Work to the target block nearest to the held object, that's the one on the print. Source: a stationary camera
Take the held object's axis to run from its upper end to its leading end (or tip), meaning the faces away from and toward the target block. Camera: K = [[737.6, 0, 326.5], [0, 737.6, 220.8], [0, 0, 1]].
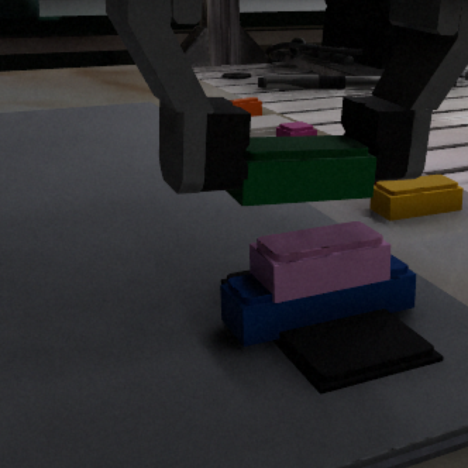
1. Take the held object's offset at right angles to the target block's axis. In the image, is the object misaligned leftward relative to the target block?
Yes
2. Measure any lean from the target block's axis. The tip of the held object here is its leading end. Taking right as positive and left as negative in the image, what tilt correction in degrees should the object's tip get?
4°
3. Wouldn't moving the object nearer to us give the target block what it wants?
No
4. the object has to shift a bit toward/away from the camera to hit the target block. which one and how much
away, 8.2 mm
